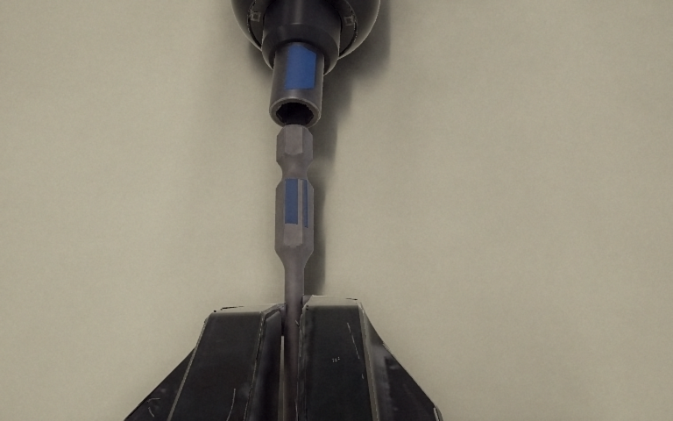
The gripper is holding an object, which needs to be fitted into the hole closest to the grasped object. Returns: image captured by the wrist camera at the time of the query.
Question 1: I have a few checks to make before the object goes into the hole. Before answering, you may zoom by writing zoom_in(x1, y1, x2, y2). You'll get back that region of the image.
zoom_in(150, 70, 380, 300)
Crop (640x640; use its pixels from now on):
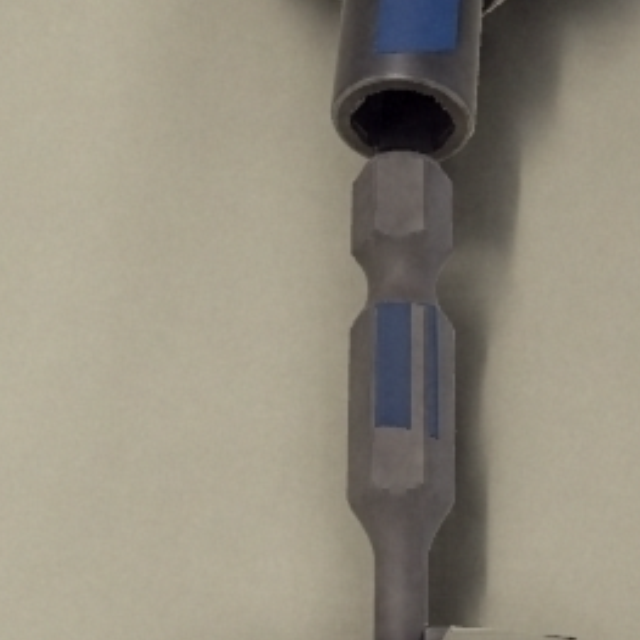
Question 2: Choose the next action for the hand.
Swing the object's tail end 4 degrees to the left and 5 degrees toward the viewer, pivoting on its leading end. Move the object 1.8 mm toward the viewer. Then guide it straight in.
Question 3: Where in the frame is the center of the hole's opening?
(402, 123)
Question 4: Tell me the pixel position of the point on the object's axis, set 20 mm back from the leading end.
(401, 427)
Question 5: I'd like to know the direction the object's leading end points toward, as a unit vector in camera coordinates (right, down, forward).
[-0.03, -0.91, 0.42]
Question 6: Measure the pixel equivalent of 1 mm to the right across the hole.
14.0
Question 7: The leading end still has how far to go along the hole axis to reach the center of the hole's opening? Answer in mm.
2.7 mm
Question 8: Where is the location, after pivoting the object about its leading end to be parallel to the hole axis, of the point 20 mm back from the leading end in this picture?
(381, 413)
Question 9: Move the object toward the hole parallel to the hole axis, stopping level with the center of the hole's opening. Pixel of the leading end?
(404, 140)
